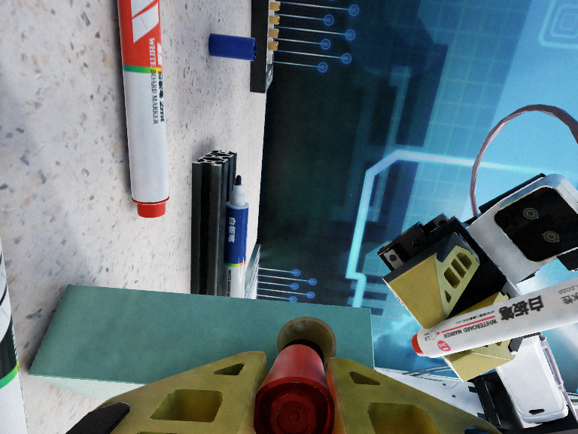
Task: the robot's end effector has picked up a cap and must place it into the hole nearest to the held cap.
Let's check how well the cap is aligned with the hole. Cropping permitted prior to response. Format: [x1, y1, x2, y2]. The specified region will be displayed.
[150, 154, 430, 434]
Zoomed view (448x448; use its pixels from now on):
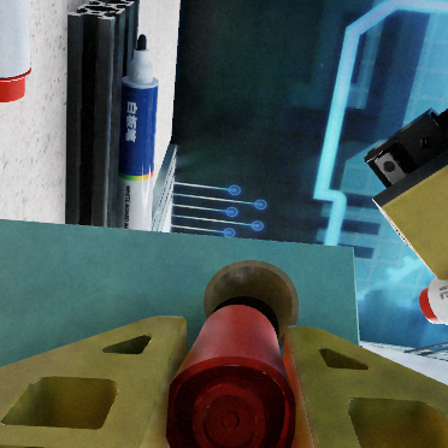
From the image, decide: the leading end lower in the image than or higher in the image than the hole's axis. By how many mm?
Lower, 8.9 mm
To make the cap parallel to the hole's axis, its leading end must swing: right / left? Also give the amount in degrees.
Left, 5°
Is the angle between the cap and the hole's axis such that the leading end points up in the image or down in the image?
Up
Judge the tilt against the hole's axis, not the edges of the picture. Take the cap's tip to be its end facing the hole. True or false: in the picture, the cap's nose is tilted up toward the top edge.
True
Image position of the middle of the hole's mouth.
(251, 305)
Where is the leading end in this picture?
(238, 345)
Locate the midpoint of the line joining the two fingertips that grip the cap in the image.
(231, 350)
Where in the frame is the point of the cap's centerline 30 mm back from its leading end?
(232, 403)
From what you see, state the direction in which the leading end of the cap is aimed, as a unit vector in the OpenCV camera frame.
[0.05, 0.15, 0.99]
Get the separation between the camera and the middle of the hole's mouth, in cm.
12.8 cm
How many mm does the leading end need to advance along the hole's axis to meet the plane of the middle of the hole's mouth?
5.1 mm
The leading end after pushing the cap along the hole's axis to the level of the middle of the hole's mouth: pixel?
(236, 351)
